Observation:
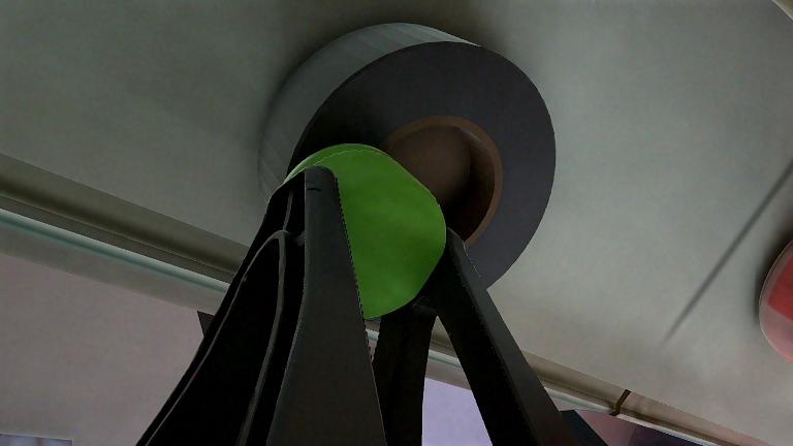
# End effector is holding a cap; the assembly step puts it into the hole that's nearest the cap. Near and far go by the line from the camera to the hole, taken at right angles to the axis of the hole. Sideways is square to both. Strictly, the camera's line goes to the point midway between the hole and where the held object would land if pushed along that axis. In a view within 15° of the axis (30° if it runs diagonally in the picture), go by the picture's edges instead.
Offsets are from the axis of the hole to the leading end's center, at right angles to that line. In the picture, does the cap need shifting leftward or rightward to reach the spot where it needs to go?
It needs shifting rightward.

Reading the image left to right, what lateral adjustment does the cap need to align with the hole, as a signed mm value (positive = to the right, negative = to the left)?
+16 mm

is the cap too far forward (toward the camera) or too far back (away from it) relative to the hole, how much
too far forward, 14 mm

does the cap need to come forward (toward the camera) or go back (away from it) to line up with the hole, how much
back, 14 mm

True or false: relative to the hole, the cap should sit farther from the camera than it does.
True
